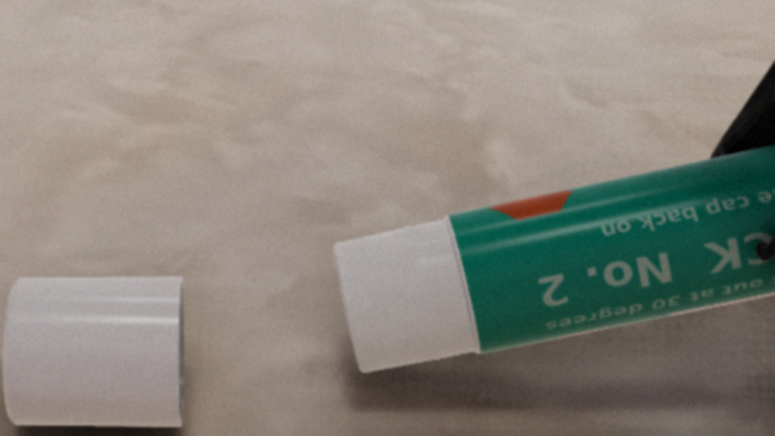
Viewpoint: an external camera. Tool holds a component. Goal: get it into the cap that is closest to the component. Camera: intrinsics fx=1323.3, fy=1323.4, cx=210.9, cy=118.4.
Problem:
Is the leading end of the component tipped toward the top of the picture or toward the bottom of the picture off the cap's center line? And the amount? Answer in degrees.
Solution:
11.7 degrees down
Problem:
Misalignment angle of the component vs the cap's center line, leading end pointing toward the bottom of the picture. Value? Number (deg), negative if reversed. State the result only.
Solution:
11.7
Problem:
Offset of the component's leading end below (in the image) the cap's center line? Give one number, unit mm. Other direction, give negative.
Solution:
-6
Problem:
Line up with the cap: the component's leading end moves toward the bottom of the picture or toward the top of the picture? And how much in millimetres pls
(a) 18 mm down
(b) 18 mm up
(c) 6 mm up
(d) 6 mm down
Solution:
d
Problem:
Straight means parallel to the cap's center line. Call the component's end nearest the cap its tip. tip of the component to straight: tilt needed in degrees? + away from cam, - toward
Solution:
-7.5°
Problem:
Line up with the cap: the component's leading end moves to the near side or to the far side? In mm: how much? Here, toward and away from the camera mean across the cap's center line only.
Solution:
Hard to tell from this view: somewhere between 23 mm to the near side and 3 mm to the near side. A closer look or another angle would help.
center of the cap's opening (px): (181, 351)
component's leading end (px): (347, 308)
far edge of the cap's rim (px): (183, 350)
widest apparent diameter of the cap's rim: 142 px
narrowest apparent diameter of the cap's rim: 5 px
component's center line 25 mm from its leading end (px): (530, 270)
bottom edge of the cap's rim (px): (181, 423)
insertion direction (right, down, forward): [-1.00, 0.00, 0.01]
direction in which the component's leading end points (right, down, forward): [-0.97, 0.22, 0.11]
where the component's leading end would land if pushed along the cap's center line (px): (183, 307)
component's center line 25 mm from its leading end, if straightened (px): (531, 308)
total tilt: 13.9 degrees
